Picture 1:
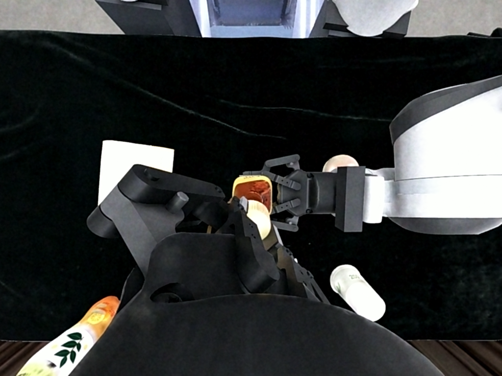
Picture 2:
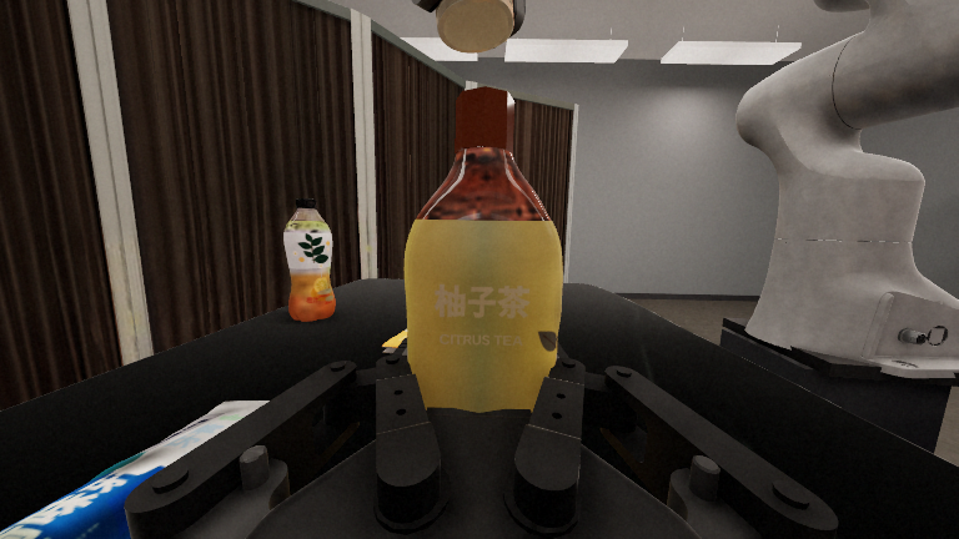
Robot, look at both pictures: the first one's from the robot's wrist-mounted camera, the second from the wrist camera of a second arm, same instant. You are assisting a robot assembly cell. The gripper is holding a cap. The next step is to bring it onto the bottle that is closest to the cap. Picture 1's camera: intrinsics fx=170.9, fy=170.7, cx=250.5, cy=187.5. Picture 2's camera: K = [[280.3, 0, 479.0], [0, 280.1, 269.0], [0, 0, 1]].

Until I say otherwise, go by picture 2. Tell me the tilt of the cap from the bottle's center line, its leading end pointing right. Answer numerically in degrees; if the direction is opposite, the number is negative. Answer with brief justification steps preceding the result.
Leading end at (476, 30)
10 mm back along its center line: (474, 3)
If it were straight, that would be at (477, 3)
The difference has a component of 3.0 px left
At about 2.49 px/mm, that's 3.0 / 2.49 = 1.2 mm
Its tail end leans asin(1.2 / 10) = 7° that way, so its leading end points right
Final answer: 7
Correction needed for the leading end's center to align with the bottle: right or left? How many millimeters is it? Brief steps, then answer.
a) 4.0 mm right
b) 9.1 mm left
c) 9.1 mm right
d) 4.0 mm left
Leading end at (476, 30), bottle at (485, 101)
Gap along the axis ≈ 26.7 mm
Pushed straight on, it lands at (475, 101)
Its miss has a component of 9.6 px left
Scale that way ≈ 2.4 px/mm
Offset = 9.6 / 2.4 = 4.0 mm
Final answer: a
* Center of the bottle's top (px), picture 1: (252, 205)
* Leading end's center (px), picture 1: (252, 215)
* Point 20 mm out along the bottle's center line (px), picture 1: (253, 209)
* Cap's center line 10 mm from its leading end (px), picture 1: (252, 219)
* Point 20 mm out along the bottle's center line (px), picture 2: (486, 48)
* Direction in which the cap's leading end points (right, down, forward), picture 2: [0.10, 0.99, 0.11]
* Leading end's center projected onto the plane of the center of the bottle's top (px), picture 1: (252, 209)
